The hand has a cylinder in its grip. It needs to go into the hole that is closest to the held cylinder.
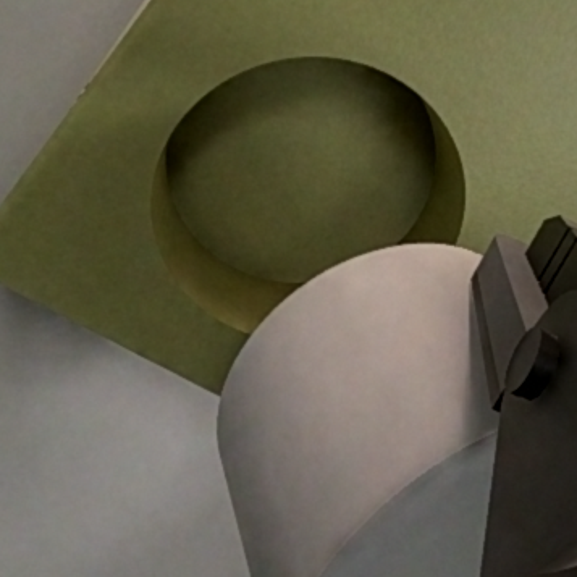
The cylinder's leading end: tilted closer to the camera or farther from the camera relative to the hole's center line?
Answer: closer
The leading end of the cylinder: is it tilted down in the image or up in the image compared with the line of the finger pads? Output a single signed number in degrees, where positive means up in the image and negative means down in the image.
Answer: -1
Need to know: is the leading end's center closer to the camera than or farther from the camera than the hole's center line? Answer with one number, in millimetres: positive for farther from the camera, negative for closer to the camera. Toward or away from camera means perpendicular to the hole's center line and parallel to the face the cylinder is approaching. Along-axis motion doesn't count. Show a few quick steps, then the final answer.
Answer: Leading end at (386, 390), hole at (315, 213)
Gap along the axis ≈ 23.0 mm
Pushed straight in, it lands at (364, 310)
Its miss has a component of 106.7 px farther from the camera
Scale that way ≈ 4.74 px/mm
Offset = 106.7 / 4.74 = 22.5 mm
Answer: 22.5
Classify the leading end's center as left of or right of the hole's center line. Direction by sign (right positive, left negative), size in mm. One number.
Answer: 4.6
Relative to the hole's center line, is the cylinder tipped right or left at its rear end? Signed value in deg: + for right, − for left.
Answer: 12
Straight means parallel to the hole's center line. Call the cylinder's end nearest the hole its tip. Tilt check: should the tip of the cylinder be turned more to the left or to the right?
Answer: right
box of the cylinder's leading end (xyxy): [215, 240, 529, 518]
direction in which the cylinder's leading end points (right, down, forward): [-0.39, -0.42, 0.82]
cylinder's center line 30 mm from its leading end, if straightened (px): (430, 552)
